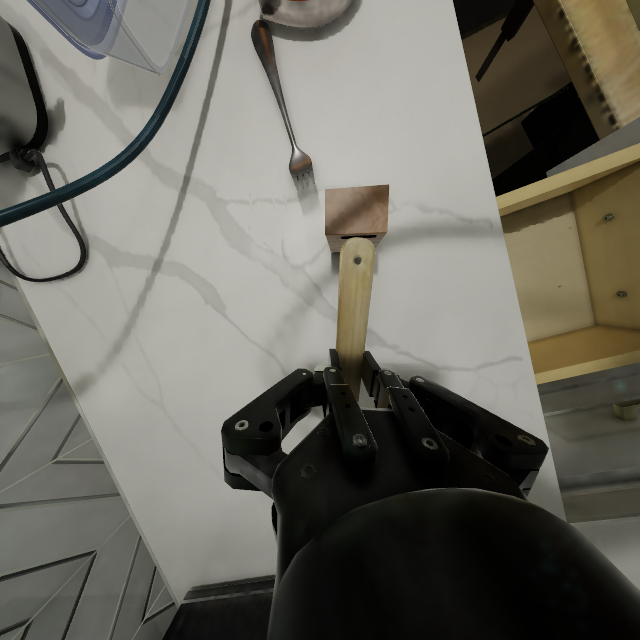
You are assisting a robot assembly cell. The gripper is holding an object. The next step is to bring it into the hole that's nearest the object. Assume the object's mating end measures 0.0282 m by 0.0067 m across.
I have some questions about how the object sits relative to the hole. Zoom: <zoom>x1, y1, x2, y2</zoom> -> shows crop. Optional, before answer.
<zoom>230, 170, 410, 350</zoom>
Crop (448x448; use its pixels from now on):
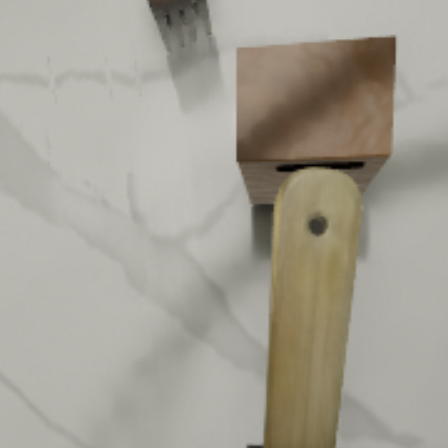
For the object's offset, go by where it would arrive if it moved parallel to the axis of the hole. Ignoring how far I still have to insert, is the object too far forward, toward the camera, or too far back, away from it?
It's too far forward.
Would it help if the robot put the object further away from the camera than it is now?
Yes
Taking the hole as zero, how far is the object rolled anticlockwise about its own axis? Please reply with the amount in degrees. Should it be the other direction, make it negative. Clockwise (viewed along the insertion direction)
-8
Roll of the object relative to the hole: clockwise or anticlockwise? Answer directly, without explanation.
clockwise
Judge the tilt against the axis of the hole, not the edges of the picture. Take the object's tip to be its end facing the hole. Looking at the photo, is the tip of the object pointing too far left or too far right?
It's pointing too far right.
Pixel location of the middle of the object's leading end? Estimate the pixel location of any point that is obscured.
(321, 169)
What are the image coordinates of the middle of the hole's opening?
(319, 166)
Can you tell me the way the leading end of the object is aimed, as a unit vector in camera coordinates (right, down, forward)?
[0.06, -0.99, -0.16]
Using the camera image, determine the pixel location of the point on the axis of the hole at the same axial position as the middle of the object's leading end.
(319, 178)
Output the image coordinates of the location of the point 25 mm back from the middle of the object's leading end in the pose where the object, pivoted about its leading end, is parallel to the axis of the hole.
(319, 249)
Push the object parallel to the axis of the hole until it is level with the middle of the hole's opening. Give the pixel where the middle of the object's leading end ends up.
(321, 156)
